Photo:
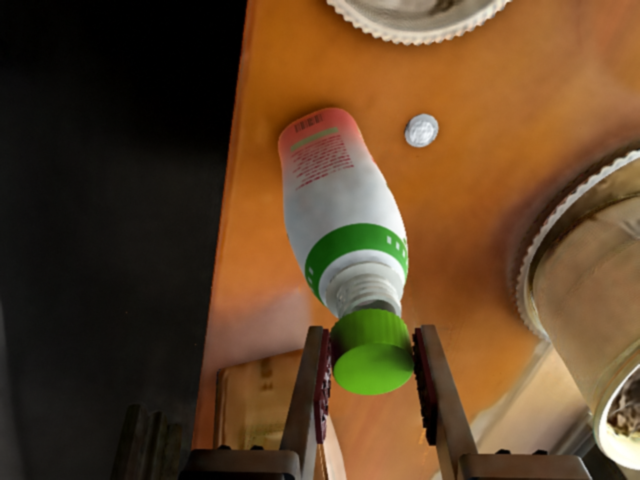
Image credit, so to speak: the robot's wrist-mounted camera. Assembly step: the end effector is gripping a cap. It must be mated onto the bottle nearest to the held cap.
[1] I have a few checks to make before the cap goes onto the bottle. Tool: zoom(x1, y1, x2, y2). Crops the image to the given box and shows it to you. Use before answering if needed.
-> zoom(290, 280, 440, 430)
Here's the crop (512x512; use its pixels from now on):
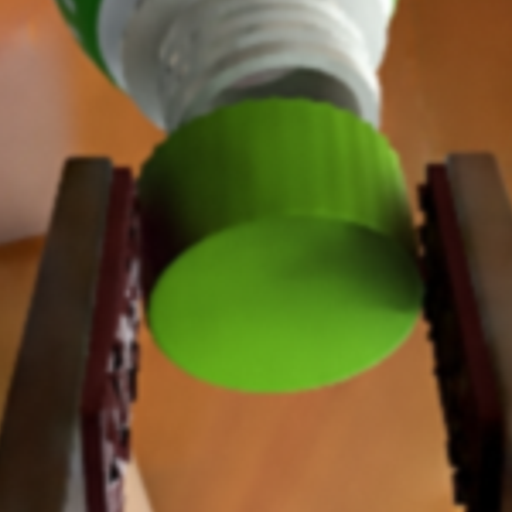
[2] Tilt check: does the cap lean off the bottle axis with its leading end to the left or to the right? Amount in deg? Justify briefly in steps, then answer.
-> Leading end at [267, 195]
10 mm back along its center line: [278, 264]
If it were straight, that would be at [284, 261]
The difference has a component of 6.8 px to the left
At about 9.06 px/mm, that's 6.8 / 9.06 = 0.8 mm
Its tail end leans asin(0.8 / 10) = 5° that way, so its leading end points to the right
Answer: Right, 5°
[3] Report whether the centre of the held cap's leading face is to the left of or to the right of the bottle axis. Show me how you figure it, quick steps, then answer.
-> Leading end at [267, 195], bottle at [278, 131]
Gap along the axis ≈ 8.2 mm
Pushed straight on, it lands at [253, 145]
Its miss has a component of 27.4 px to the left
Scale that way ≈ 8.34 px/mm
Offset = 27.4 / 8.34 = 3.3 mm
Answer: Left
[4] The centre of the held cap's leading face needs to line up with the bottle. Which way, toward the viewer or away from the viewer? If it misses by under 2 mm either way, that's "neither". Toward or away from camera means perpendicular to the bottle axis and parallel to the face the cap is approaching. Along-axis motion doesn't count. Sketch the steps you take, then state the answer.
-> Leading end at [267, 195], bottle at [278, 131]
Gap along the axis ≈ 8.2 mm
Pushed straight on, it lands at [253, 145]
Its miss has a component of 7.0 px away from the viewer
Scale that way ≈ 5.94 px/mm
Offset = 7.0 / 5.94 = 1.2 mm
Answer: neither
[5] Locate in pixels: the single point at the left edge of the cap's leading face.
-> [135, 222]
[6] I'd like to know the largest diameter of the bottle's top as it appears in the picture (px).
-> 207 px
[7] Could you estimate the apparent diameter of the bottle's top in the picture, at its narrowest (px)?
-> 146 px
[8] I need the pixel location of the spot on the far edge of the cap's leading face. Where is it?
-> [291, 280]
